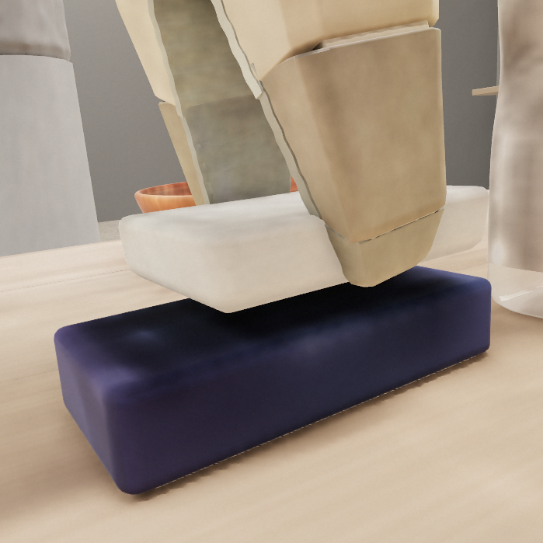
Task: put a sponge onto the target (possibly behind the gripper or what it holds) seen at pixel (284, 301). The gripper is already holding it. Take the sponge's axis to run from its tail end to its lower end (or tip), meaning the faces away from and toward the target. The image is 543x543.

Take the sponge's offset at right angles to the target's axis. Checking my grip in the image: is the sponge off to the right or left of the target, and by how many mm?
Right, 7.4 mm
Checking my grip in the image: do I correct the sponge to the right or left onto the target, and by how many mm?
Left, 7.4 mm
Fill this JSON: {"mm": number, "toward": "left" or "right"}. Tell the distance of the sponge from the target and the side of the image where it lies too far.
{"mm": 7.4, "toward": "right"}
